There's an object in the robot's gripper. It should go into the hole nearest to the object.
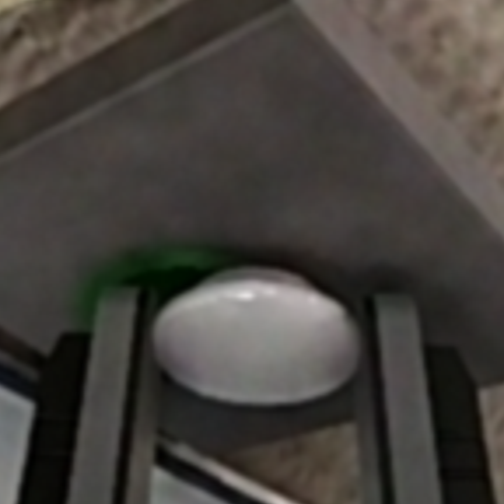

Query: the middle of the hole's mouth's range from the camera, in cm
14.1 cm
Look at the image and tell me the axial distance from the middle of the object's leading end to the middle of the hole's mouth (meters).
0.0029 m
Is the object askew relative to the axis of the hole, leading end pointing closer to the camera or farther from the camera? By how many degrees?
0 deg
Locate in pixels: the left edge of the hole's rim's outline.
(101, 315)
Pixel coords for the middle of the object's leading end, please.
(256, 306)
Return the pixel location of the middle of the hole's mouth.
(198, 324)
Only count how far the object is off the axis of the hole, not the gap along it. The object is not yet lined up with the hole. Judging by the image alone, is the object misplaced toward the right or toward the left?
Toward the right
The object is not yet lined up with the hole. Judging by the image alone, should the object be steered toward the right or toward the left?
Toward the left
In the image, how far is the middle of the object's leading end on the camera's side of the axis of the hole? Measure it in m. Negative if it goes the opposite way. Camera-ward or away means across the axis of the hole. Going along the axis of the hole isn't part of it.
0.0115
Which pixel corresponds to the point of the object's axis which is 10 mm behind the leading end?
(255, 373)
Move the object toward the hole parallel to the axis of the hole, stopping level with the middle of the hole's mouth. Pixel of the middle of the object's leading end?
(257, 288)
